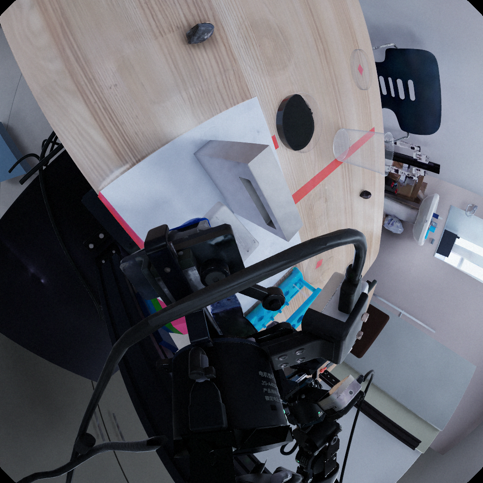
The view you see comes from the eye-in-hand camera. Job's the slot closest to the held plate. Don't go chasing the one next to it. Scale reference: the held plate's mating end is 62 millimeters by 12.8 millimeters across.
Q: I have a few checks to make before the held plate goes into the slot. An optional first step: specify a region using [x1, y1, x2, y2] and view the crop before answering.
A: [200, 150, 330, 280]
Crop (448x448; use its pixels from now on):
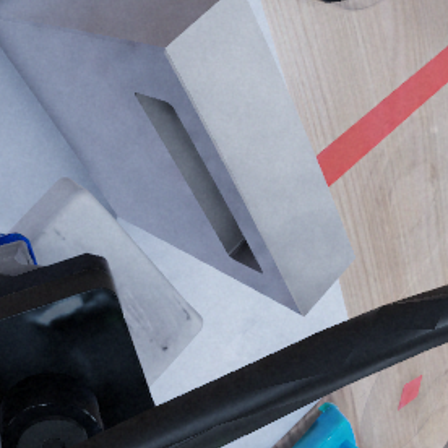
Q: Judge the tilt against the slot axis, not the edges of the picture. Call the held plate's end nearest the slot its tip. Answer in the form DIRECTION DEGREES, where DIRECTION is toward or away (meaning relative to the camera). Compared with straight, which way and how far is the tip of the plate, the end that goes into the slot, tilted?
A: toward 5.9
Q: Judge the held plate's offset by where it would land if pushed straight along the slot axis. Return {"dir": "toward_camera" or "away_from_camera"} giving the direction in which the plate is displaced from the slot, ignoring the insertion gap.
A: {"dir": "away_from_camera"}
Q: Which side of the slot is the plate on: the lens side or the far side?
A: the far side
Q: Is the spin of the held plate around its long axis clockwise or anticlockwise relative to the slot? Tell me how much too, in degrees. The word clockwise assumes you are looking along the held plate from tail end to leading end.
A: Anticlockwise, 4.5°
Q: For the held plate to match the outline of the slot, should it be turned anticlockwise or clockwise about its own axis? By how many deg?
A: Clockwise, 4.5°
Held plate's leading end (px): (142, 252)
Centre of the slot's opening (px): (204, 189)
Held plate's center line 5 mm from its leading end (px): (129, 265)
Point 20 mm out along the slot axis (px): (152, 241)
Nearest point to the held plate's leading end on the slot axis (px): (149, 245)
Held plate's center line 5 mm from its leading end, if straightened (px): (129, 265)
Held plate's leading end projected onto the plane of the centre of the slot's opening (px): (194, 199)
